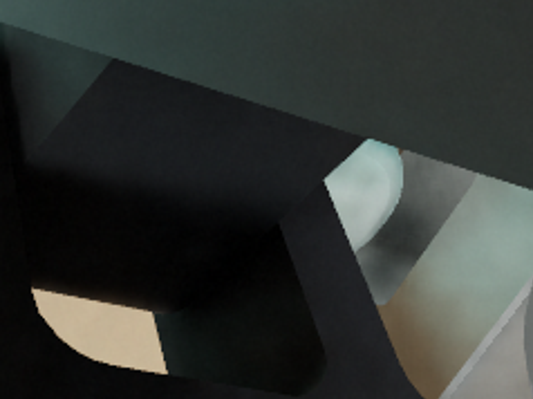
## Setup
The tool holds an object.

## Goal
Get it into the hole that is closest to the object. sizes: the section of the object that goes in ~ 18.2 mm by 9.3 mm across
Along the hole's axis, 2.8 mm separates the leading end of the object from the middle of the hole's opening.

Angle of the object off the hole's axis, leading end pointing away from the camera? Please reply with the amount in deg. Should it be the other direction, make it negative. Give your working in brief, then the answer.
Leading end at (376, 196)
10 mm back along its center line: (295, 171)
If it were straight, that would be at (293, 173)
The difference has a component of 1.9 px nearer to the camera
At about 5.13 px/mm, that's 1.9 / 5.13 = 0.4 mm
Its rear end leans asin(0.4 / 10) = 2° that way, so its leading end points further from the camera
Answer: 2
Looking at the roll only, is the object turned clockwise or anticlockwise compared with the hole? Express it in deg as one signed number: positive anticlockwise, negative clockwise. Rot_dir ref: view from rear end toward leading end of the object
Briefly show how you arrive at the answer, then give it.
Across its leading end, its midline runs from (350, 235) to (403, 155)
Matched to the hole, that would run from (349, 233) to (404, 157)
So it's rolled about 4° anticlockwise
Answer: 4
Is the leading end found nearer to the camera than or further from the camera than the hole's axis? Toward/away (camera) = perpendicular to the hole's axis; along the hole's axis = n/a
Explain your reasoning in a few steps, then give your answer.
Leading end at (376, 196), hole at (411, 203)
Gap along the axis ≈ 2.8 mm
Pushed straight in, it lands at (398, 202)
Its miss has a component of 12.4 px further from the camera
Scale that way ≈ 5.71 px/mm
Offset = 12.4 / 5.71 = 2.2 mm
Answer: further
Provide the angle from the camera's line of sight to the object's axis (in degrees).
55°
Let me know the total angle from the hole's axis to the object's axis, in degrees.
3°
